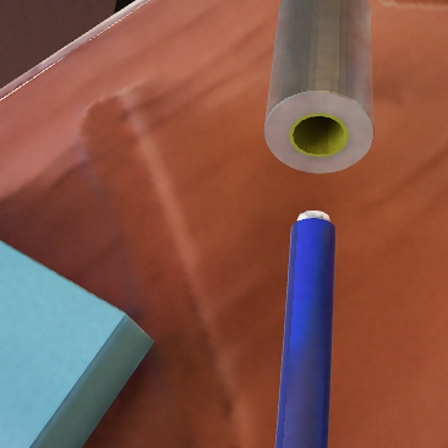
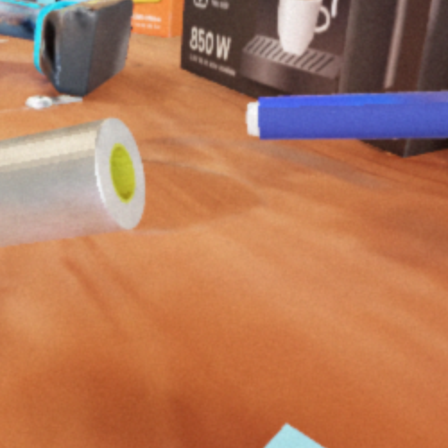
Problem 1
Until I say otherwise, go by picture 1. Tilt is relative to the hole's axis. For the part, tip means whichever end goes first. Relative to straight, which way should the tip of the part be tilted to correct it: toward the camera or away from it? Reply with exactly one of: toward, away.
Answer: away
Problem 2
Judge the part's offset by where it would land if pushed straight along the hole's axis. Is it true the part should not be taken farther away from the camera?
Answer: No
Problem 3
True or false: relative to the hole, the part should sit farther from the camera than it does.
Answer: True
